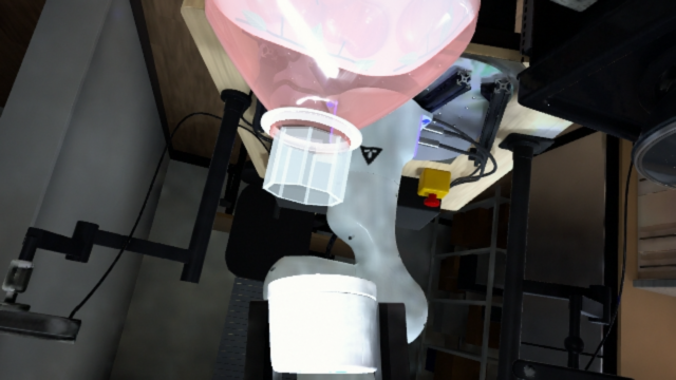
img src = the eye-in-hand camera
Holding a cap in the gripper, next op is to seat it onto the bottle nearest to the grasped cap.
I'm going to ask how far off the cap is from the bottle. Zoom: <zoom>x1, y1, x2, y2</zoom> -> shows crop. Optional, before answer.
<zoom>180, 90, 470, 380</zoom>
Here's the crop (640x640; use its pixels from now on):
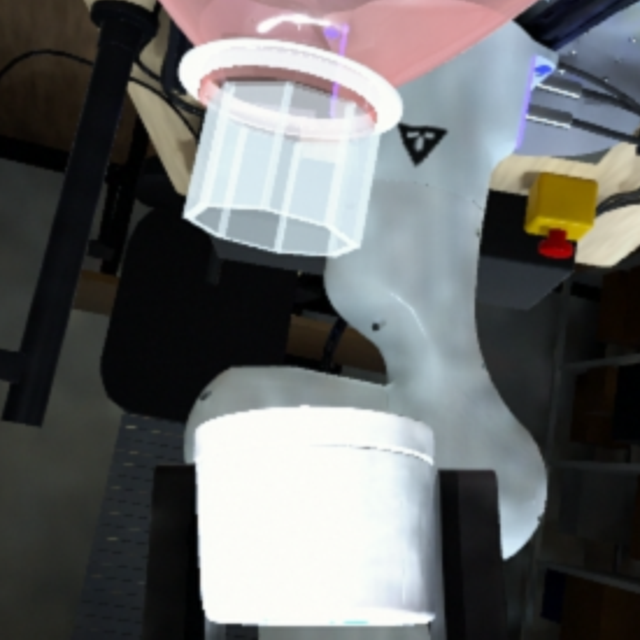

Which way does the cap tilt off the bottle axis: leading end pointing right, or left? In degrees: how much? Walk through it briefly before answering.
Leading end at (314, 433)
20 mm back along its center line: (312, 595)
If it were straight, that would be at (286, 592)
The difference has a component of 25.2 px right
At about 8.02 px/mm, that's 25.2 / 8.02 = 3.1 mm
Its back end leans asin(3.1 / 20) = 9° that way, so its leading end points left
=> left, 9°

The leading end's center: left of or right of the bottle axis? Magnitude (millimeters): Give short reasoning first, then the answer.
Leading end at (314, 433), bottle at (271, 232)
Gap along the axis ≈ 26.1 mm
Pushed straight on, it lands at (348, 242)
Its miss has a component of 77.6 px right
Scale that way ≈ 7.2 px/mm
Offset = 77.6 / 7.2 = 10.8 mm
=> right, 10.8 mm

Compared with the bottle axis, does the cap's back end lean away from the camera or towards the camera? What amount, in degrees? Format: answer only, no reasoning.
towards, 10°
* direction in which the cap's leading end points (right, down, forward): [0.00, -0.91, 0.41]
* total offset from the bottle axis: 11.0 mm
